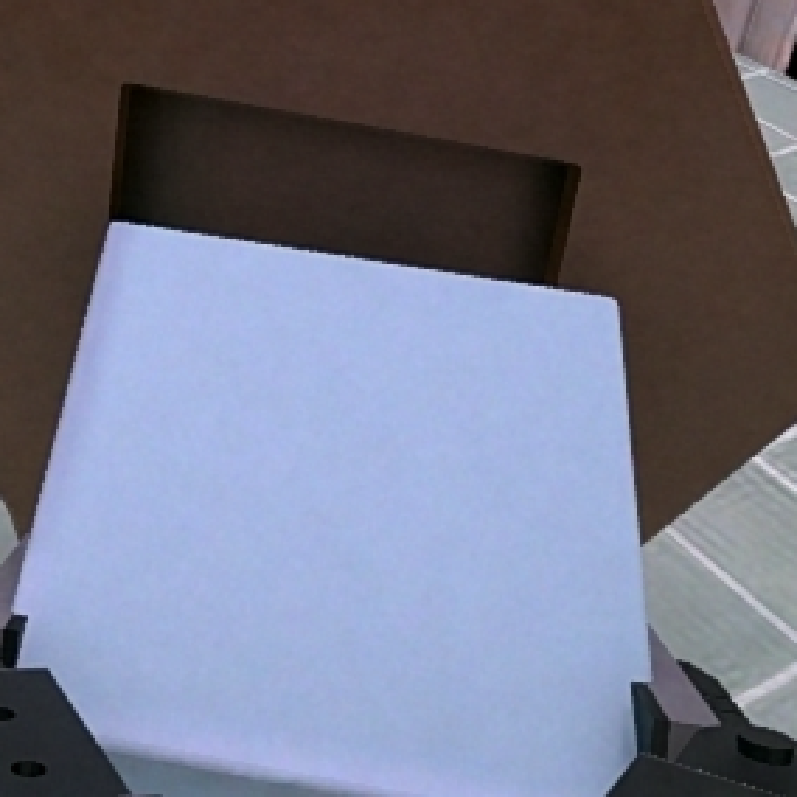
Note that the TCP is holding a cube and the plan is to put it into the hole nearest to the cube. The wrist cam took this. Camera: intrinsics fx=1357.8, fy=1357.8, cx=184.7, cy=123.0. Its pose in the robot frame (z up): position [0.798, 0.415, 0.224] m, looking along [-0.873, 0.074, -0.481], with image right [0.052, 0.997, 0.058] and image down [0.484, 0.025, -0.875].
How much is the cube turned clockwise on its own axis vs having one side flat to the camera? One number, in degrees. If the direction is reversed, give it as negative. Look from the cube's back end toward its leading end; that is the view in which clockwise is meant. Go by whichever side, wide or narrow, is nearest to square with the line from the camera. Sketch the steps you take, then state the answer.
Across its leading end, its midline runs from [100, 375] to [576, 433]
Square to the camera, that would run from [100, 376] to [576, 433]
So it's rolled about 0°
Final answer: 0
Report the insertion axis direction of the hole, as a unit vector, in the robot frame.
[-0.98, 0.21, 0.00]
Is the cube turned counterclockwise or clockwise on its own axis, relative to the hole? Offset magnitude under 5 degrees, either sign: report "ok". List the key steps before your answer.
Across its leading end, its midline runs from [100, 375] to [576, 433]
Matched to the hole, that would run from [99, 372] to [575, 436]
So it's rolled about 1° counterclockwise
Final answer: ok
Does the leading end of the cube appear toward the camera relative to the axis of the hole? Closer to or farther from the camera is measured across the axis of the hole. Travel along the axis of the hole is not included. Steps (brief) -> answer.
Leading end at [332, 403], hole at [314, 310]
Gap along the axis ≈ 16.7 mm
Pushed straight in, it lands at [339, 336]
Its miss has a component of 22.6 px away from the camera
Scale that way ≈ 5.1 px/mm
Offset = 22.6 / 5.1 = 4.4 mm
Final answer: No
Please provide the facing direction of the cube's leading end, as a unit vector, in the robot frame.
[-0.95, 0.19, 0.26]
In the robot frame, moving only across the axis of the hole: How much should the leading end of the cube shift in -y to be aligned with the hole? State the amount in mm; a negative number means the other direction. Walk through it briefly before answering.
Move right ≈ -4.3 mm, along [0.21, 0.98, 0.02]
Move away from the camera ≈ -4.4 mm, along [0.00, 0.02, -1.00]
y: -4.3 × 0.98 + -4.4 × 0.02 = -4.3 mm
Final answer: 4.3
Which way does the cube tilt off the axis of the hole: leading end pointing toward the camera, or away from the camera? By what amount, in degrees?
Toward, 15 degrees
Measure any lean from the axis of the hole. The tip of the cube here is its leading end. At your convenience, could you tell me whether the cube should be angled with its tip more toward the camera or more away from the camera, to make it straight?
Away
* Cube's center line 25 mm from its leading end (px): [318, 556]
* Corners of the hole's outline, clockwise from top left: [96, 82], [589, 138], [507, 514], [89, 453]
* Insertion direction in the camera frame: [0.15, -0.47, 0.87]
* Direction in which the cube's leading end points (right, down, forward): [0.16, -0.68, 0.72]
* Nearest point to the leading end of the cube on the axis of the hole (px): [306, 376]
